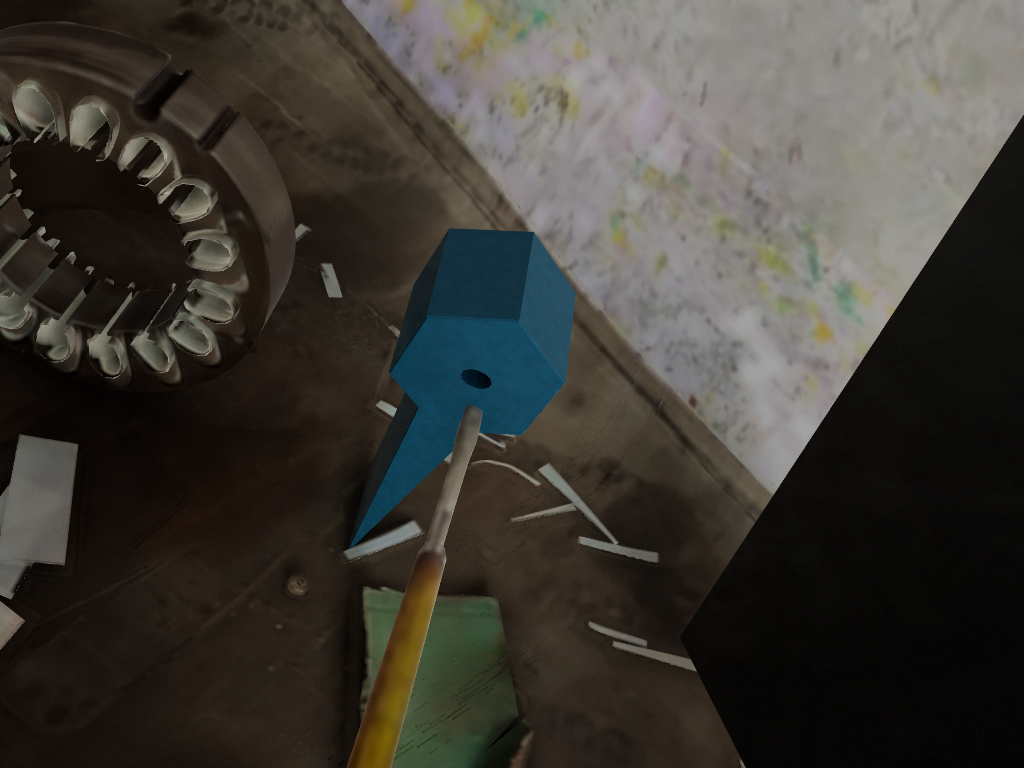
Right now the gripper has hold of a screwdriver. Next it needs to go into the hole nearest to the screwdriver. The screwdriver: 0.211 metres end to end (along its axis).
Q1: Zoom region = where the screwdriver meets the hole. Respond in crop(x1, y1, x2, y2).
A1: crop(370, 300, 560, 490)
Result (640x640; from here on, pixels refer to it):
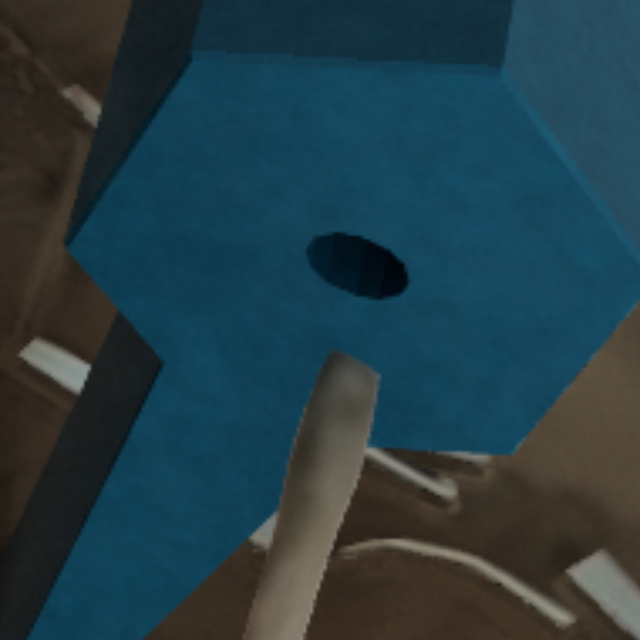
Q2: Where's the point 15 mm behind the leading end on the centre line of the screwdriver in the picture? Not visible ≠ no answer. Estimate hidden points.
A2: (315, 496)
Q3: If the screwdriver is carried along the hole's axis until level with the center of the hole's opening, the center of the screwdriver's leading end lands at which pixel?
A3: (382, 221)
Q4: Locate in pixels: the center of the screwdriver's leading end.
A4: (354, 362)
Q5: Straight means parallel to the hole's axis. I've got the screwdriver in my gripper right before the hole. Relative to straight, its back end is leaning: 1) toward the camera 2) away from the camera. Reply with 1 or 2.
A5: 1
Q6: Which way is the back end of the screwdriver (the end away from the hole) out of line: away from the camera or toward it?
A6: Toward it
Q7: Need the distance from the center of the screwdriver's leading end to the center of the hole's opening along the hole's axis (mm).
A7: 14.0
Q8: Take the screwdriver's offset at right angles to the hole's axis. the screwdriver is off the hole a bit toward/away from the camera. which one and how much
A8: toward, 4.6 mm
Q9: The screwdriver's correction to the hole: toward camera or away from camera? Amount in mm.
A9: Away from camera, 4.6 mm.
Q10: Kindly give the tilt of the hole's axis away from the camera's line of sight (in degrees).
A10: 43.3
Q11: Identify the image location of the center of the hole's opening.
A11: (357, 266)
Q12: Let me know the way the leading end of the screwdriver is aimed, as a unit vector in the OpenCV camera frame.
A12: [0.14, -0.55, 0.82]
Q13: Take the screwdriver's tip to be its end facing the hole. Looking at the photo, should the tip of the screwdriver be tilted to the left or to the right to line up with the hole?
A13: To the left.
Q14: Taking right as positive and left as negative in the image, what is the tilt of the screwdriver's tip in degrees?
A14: 3.3°
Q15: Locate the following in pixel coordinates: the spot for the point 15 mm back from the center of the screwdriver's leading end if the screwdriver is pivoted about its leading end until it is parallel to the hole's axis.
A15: (323, 525)
